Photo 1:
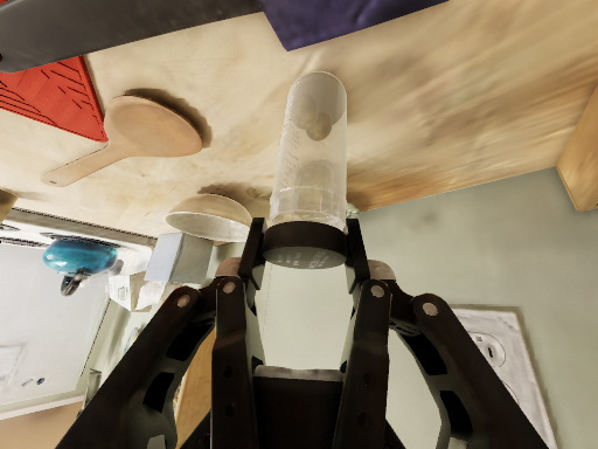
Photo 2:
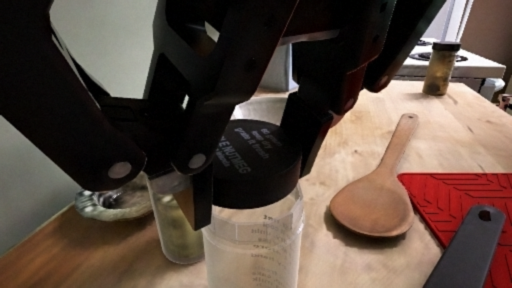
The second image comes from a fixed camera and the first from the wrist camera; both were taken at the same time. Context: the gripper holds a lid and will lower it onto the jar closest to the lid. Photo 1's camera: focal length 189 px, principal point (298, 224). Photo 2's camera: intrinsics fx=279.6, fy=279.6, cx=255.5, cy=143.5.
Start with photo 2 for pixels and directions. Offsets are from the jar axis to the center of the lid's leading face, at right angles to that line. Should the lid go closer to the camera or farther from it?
Closer

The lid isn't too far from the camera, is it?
Yes, it is.

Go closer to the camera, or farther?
Closer.

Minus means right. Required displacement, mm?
-4 mm

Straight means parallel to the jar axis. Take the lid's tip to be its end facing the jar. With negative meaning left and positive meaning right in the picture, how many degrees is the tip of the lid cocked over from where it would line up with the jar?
-2°

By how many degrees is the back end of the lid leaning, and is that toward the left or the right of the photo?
2°, toward the right.

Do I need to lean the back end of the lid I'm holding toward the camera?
No.

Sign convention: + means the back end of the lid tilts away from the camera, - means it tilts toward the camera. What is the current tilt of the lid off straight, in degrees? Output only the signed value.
-5
